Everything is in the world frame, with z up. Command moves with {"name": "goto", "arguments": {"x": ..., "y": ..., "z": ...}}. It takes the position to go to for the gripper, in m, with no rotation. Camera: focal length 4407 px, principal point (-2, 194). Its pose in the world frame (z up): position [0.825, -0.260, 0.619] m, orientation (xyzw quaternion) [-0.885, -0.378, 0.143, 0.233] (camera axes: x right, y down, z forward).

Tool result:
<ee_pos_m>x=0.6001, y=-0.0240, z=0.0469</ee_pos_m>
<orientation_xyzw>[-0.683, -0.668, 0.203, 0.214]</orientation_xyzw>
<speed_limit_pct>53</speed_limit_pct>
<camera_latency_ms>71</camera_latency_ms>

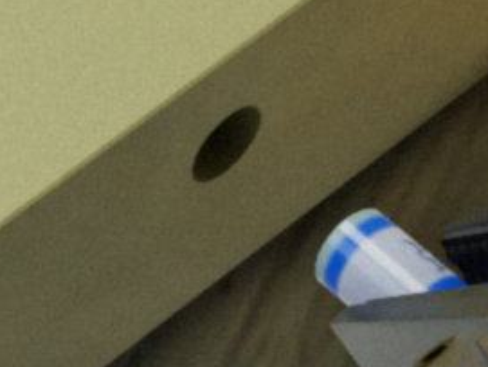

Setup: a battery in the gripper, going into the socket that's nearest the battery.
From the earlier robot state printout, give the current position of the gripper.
x=0.6001, y=-0.0240, z=0.0469

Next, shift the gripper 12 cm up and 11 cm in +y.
{"name": "goto", "arguments": {"x": 0.6001, "y": 0.0860, "z": 0.1669}}

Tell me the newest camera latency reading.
71 ms
